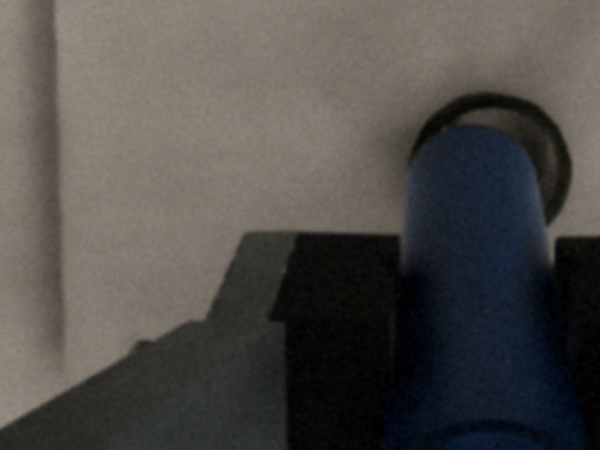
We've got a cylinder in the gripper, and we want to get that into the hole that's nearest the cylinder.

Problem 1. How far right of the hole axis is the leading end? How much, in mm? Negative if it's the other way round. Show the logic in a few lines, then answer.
Leading end at (471, 182), hole at (490, 174)
Gap along the axis ≈ 6.9 mm
Pushed straight in, it lands at (466, 162)
Its miss has a component of 20.0 px left
Scale that way ≈ 7.64 px/mm
Offset = 20.0 / 7.64 = 2.6 mm
So: -2.6
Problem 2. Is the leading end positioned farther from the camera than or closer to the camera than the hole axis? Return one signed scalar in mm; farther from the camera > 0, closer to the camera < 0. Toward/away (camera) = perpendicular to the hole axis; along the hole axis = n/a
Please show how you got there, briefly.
Leading end at (471, 182), hole at (490, 174)
Gap along the axis ≈ 6.9 mm
Pushed straight in, it lands at (466, 162)
Its miss has a component of 18.3 px closer to the camera
Scale that way ≈ 7.35 px/mm
Offset = 18.3 / 7.35 = 2.5 mm
So: -2.5
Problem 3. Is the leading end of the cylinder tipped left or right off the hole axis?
Right
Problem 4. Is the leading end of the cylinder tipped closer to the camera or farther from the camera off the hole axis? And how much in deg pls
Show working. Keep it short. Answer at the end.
Leading end at (471, 182)
30 mm back along its center line: (479, 343)
If it were straight, that would be at (501, 307)
The difference has a component of 30.2 px farther from the camera
At about 10.35 px/mm, that's 30.2 / 10.35 = 2.9 mm
Its back end leans asin(2.9 / 30) = 6° that way, so its leading end points closer to the camera
So: Closer, 6 degrees
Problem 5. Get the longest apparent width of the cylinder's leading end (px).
130 px
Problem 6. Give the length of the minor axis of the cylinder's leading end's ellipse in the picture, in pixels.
117 px
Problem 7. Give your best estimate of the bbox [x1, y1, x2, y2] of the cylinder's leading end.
[406, 121, 536, 240]
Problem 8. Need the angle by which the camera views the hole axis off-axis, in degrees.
22 degrees
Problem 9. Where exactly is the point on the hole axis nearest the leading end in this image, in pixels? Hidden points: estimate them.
(496, 194)
